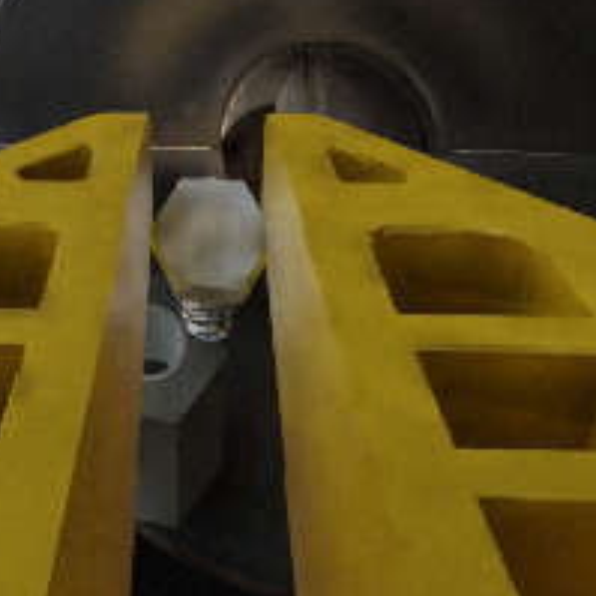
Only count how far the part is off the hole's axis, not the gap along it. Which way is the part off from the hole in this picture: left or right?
right

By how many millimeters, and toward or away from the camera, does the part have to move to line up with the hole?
3 mm toward the camera.

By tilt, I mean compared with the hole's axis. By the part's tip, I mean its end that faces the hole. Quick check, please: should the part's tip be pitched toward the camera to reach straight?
Yes

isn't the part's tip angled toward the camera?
no
